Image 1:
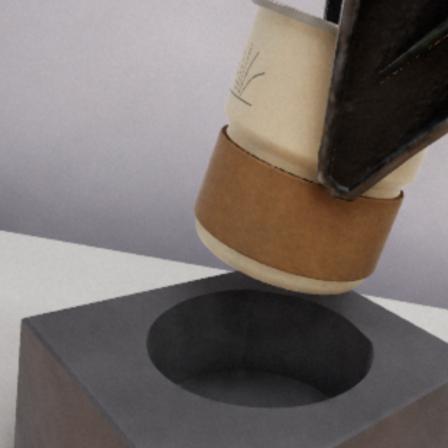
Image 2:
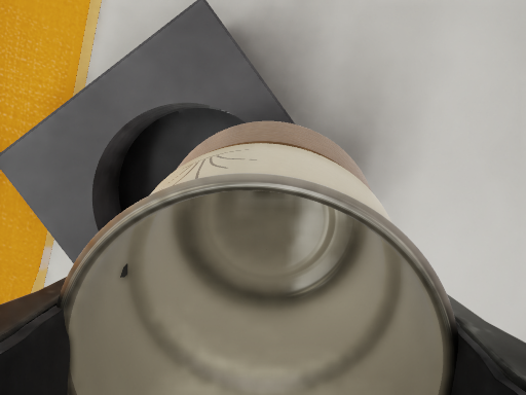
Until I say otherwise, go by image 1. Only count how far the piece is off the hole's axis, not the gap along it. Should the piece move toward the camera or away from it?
toward

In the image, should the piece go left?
Yes

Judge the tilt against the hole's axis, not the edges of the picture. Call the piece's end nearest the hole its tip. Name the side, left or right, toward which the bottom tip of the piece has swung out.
left

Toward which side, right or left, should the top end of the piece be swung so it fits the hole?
left
